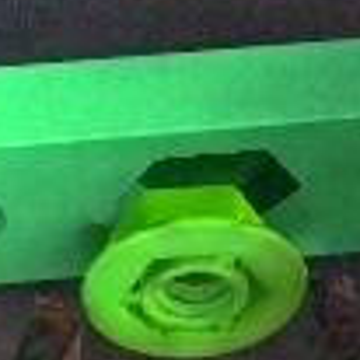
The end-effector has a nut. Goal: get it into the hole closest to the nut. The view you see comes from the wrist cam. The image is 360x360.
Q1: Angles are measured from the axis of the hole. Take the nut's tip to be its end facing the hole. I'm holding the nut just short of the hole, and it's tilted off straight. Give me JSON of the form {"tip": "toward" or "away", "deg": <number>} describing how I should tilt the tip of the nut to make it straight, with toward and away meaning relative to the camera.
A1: {"tip": "toward", "deg": 20}
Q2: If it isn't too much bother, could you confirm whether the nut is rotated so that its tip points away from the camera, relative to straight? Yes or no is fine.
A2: Yes
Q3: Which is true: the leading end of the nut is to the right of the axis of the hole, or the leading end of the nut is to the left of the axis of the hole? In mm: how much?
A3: left, 4 mm
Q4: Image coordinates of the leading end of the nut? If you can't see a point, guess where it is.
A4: (188, 239)
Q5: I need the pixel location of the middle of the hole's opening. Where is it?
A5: (208, 195)
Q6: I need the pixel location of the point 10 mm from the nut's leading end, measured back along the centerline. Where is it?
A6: (193, 287)
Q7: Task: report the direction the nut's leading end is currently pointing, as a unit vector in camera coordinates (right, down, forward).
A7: [-0.07, -0.78, 0.62]
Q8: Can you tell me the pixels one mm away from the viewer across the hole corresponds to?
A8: 2.5
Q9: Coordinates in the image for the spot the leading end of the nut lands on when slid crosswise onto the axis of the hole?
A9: (213, 236)
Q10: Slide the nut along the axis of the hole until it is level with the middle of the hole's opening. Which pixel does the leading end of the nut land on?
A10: (184, 197)
